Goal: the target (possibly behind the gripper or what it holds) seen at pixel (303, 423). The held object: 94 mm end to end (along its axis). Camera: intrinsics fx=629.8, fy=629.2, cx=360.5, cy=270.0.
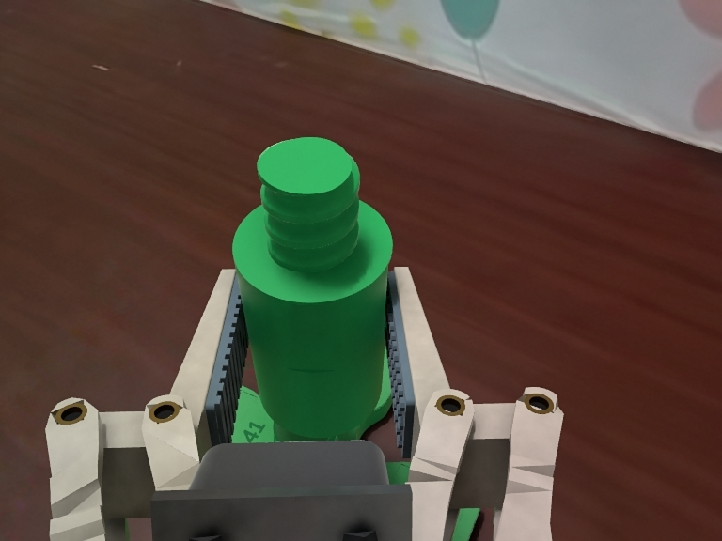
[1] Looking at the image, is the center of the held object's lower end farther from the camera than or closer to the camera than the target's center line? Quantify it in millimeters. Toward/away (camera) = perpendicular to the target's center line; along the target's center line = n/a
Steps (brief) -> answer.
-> Bottom at (320, 381), target at (303, 423)
Gap along the axis ≈ 19.2 mm
Pushed straight on, it lands at (323, 410)
Its miss has a component of 9.4 px farther from the camera
Scale that way ≈ 2.45 px/mm
Offset = 9.4 / 2.45 = 3.8 mm
Final answer: farther, 3.8 mm

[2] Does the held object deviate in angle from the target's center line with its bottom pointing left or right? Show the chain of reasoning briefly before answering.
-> Bottom at (320, 381)
50 mm back along its center line: (315, 284)
If it were straight, that would be at (310, 284)
The difference has a component of 4.7 px right
At about 3.54 px/mm, that's 4.7 / 3.54 = 1.3 mm
Its top leans asin(1.3 / 50) = 1° that way, so its bottom points left
Final answer: left

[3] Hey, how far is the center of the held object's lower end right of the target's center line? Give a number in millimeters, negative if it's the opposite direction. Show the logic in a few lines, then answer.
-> Bottom at (320, 381), target at (303, 423)
Gap along the axis ≈ 19.2 mm
Pushed straight on, it lands at (323, 410)
Its miss has a component of 22.0 px right
Scale that way ≈ 2.79 px/mm
Offset = 22.0 / 2.79 = 7.9 mm
Final answer: 7.9

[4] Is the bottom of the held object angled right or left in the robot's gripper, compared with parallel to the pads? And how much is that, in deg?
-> 0°
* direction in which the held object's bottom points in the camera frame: [-0.02, 0.68, 0.73]
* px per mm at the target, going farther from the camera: 2.5
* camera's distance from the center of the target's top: 23.3 cm
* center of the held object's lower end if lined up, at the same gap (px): (298, 394)
